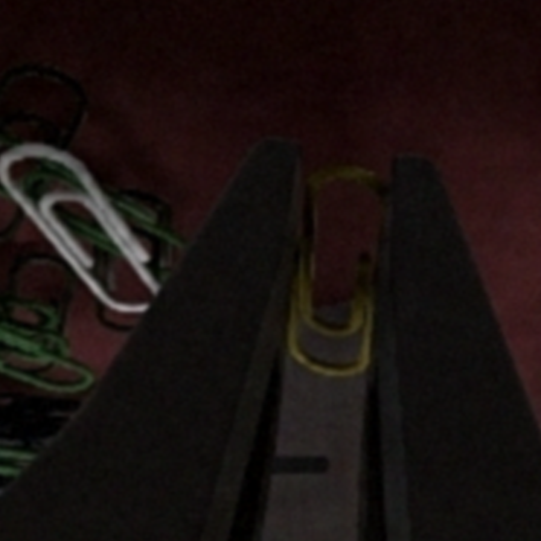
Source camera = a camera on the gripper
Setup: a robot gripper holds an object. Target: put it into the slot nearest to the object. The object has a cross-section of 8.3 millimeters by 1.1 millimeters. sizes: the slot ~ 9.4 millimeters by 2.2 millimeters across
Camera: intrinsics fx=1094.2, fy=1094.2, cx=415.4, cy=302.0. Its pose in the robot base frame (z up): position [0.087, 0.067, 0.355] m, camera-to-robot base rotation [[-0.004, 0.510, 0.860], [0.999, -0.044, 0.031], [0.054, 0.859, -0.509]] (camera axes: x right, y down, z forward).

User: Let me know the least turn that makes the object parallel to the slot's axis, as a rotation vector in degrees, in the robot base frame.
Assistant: [0, 4, 1]
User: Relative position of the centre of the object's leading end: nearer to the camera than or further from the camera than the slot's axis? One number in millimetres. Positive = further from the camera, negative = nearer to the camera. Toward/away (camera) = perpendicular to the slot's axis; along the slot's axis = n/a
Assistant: 0.0
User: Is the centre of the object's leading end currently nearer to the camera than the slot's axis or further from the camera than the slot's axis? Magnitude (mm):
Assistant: 0.0 mm
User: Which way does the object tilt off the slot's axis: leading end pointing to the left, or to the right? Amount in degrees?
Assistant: 1 degree left
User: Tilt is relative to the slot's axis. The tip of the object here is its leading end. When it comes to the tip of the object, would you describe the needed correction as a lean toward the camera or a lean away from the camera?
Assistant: Away
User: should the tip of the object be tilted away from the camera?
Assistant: yes
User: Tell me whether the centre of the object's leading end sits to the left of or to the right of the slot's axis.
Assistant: Right
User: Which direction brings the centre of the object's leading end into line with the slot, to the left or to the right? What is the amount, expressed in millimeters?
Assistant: 3.6 mm left
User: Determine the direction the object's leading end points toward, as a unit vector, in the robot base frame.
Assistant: [0.99, -0.12, 0.07]
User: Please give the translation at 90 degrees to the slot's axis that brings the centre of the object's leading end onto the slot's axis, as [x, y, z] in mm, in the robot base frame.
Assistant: [-0.3, -3.6, -0.1]
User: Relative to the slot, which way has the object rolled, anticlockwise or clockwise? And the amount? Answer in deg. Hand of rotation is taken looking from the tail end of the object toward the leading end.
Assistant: 16 degrees clockwise
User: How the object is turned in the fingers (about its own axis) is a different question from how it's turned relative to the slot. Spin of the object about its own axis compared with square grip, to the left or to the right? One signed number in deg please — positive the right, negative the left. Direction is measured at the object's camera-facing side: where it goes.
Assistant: -10
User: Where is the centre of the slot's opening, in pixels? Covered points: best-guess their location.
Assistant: (288, 464)
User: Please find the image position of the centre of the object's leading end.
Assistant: (326, 371)
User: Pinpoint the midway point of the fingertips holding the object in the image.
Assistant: (342, 196)
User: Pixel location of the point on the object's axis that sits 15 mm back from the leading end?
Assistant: (335, 280)
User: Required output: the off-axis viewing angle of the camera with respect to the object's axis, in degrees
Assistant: 32
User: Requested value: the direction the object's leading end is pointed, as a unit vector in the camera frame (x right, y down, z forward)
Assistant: [-0.12, 0.57, 0.81]
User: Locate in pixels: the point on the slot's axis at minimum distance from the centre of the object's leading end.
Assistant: (289, 370)
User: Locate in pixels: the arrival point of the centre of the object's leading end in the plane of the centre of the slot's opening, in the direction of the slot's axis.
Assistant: (320, 465)
